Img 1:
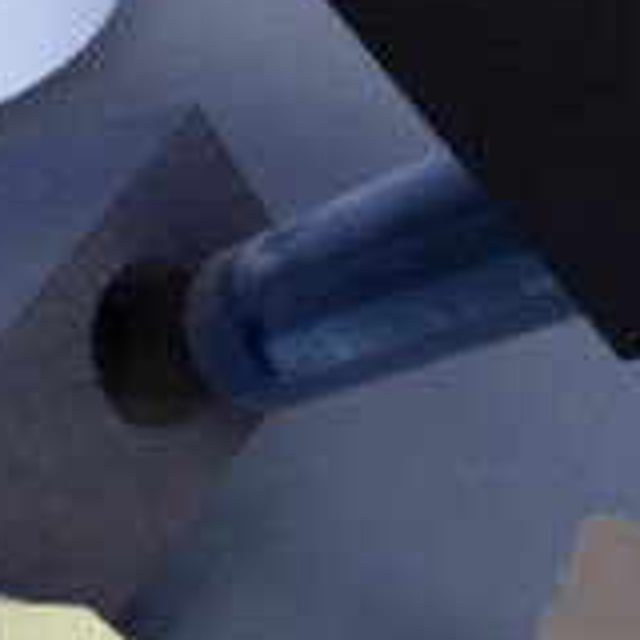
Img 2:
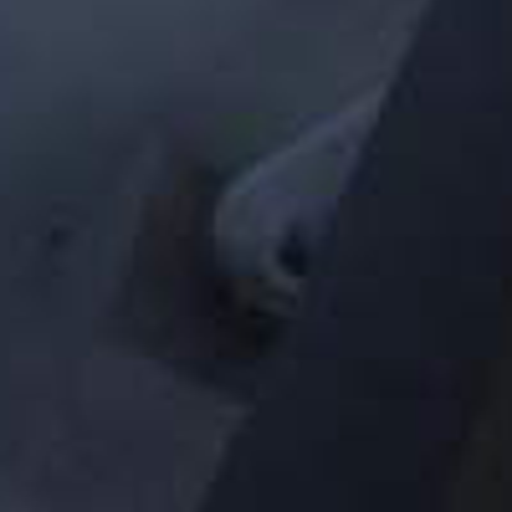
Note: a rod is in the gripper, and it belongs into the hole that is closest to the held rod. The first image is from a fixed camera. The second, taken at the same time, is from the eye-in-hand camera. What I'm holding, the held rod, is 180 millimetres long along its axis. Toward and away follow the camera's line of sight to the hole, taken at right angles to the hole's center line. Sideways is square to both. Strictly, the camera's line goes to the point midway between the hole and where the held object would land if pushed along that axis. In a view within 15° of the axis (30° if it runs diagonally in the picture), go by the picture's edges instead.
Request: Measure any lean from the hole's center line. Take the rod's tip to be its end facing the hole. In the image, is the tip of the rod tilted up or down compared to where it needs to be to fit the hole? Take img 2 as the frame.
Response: up

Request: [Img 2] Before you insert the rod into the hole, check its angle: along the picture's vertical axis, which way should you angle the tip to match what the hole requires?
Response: Down

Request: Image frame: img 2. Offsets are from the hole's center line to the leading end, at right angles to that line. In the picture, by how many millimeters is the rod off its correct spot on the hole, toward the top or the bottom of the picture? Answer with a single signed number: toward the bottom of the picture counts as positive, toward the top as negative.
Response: -7.0 mm

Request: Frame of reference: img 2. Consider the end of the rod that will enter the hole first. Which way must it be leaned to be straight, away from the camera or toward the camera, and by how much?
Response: Toward the camera, 12.0°
